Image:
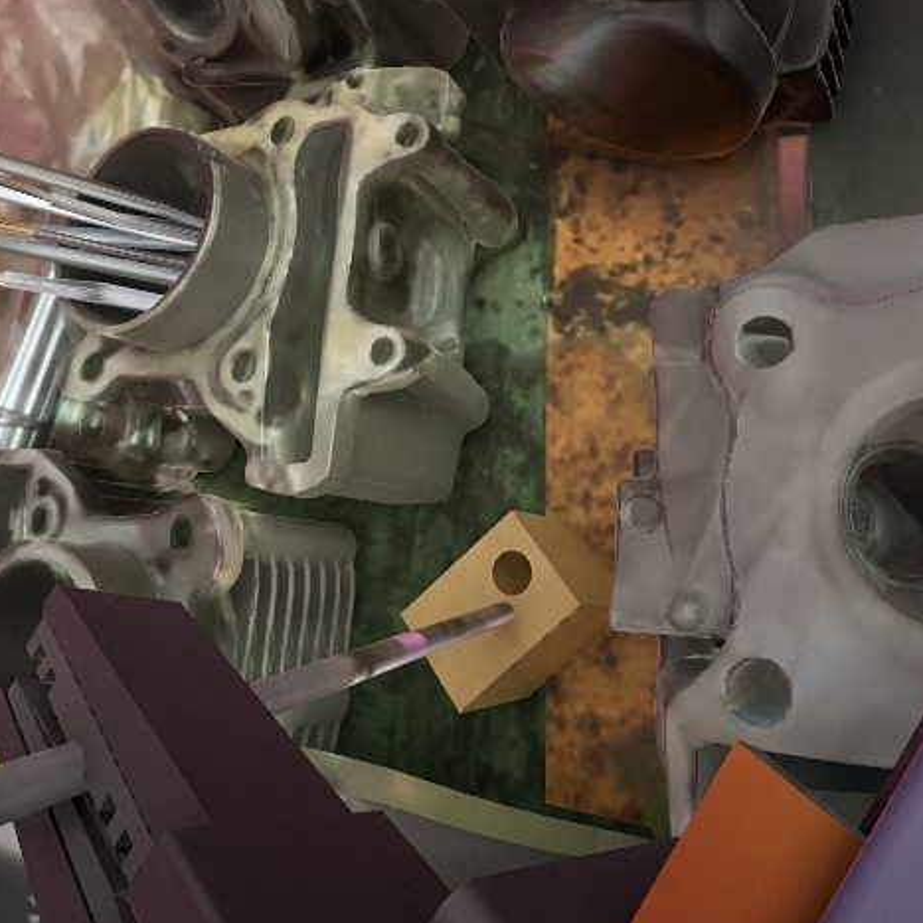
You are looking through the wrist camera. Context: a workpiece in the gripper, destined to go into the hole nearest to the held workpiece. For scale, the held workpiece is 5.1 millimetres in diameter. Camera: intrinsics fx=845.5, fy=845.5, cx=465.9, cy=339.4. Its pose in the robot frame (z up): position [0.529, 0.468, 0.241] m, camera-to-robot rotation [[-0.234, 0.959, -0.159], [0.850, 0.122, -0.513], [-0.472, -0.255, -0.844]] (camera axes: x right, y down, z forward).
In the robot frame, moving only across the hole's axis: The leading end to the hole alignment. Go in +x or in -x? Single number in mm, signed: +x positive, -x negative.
-9.1
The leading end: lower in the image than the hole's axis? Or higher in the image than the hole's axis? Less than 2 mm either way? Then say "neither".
Lower
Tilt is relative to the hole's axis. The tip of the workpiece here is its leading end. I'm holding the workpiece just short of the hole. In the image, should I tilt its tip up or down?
Down
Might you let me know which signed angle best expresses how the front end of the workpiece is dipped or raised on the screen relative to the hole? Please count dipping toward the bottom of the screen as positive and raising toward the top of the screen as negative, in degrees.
-5°
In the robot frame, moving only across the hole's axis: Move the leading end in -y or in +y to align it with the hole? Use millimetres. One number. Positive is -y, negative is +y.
1.7
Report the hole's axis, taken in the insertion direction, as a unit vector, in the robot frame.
[0.00, 0.00, -1.00]
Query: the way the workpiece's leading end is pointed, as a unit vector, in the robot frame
[-0.04, -0.16, -0.99]
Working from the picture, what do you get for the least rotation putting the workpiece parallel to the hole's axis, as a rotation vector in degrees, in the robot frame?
[9, -3, 0]
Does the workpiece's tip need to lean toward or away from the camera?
It needs to lean toward the camera.
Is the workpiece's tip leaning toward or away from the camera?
It's leaning away from the camera.
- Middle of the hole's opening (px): [511, 572]
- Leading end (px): [506, 611]
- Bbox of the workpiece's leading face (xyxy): [496, 600, 516, 622]
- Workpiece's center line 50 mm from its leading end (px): [428, 639]
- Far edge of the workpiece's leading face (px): [496, 611]
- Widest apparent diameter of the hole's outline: 45 px
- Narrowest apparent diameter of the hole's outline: 40 px
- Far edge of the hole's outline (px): [492, 572]
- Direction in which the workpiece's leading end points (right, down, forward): [0.34, 0.19, 0.92]
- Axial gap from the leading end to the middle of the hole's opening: 2.2 mm
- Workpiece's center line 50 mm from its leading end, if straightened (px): [395, 615]
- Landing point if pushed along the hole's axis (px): [509, 611]
